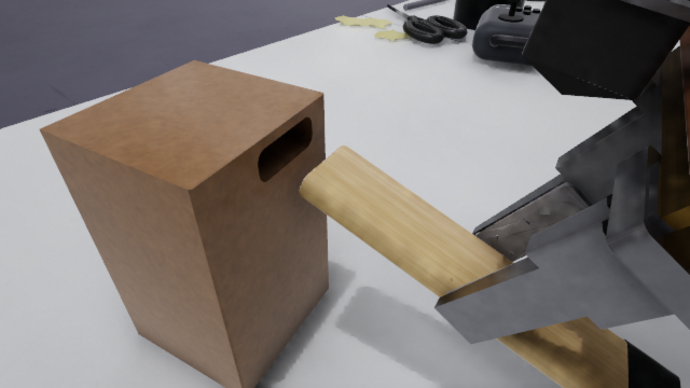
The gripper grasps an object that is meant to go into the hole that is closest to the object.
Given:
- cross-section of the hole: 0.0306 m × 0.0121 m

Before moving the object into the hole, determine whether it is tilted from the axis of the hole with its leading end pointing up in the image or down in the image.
Up

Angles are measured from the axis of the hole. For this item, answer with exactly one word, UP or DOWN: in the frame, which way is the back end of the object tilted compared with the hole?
DOWN

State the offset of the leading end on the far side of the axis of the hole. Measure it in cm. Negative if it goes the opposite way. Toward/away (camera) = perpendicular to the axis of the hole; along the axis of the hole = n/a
+1.3

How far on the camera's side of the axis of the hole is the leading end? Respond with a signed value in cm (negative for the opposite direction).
-1.3

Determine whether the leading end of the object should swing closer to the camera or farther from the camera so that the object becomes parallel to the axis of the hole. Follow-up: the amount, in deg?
Farther, 13.1 degrees

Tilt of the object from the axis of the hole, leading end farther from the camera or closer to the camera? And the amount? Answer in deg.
Closer, 13.1 degrees

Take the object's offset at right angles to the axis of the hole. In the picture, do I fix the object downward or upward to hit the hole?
Fix it upward in the picture.

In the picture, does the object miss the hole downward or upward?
It misses downward in the picture.

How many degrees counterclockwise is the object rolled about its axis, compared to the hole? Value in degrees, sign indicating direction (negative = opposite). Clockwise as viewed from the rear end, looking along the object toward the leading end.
-2.1

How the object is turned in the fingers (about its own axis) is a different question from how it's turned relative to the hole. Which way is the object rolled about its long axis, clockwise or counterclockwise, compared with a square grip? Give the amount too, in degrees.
Clockwise, 2.5 degrees

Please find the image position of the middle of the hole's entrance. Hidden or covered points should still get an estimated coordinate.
(287, 148)

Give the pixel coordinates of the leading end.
(321, 167)

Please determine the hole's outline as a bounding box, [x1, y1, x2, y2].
[258, 117, 312, 181]

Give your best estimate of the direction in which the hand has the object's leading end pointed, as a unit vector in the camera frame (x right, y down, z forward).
[-0.80, -0.58, 0.14]

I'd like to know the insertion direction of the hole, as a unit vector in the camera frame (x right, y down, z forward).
[-0.87, -0.30, 0.38]

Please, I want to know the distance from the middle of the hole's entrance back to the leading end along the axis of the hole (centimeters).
0.7 cm

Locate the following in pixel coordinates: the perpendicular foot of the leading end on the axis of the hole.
(306, 154)

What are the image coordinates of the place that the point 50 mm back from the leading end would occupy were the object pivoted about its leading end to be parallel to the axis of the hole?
(458, 212)

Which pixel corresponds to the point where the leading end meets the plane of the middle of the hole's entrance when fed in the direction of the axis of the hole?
(303, 161)
